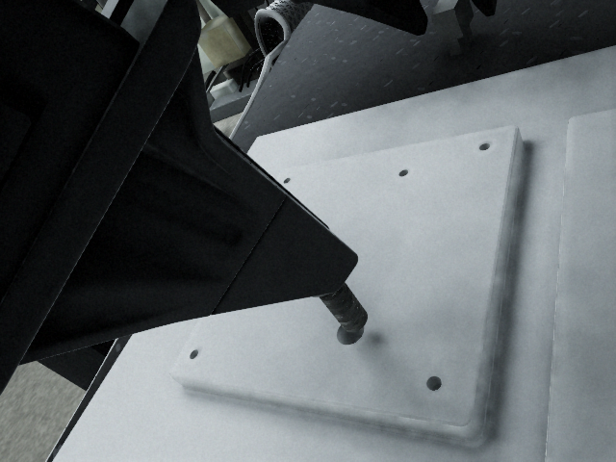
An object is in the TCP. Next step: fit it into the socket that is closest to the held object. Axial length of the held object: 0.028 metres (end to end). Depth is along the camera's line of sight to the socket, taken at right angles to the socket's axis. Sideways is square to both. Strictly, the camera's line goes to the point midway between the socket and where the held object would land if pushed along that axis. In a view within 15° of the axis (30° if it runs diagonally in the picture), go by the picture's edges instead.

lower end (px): [355, 320]
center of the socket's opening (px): [350, 331]
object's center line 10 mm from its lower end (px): [340, 300]
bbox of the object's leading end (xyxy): [342, 309, 368, 332]
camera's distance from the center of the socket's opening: 14.8 cm
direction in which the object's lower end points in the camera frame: [0.48, 0.66, 0.58]
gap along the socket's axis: 5.5 mm
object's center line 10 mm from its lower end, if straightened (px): [340, 301]
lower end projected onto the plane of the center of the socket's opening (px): [363, 330]
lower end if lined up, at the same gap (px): [342, 321]
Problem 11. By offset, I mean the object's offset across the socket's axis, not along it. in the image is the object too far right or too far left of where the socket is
too far right
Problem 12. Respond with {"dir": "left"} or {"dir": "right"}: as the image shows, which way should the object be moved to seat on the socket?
{"dir": "left"}
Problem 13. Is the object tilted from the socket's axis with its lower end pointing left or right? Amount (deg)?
left, 1°
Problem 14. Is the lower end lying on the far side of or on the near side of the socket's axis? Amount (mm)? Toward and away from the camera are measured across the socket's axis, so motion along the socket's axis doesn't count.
near side, 3.2 mm
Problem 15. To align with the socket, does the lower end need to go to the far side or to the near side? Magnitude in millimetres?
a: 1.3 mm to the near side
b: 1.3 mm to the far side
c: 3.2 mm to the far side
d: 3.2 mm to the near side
c
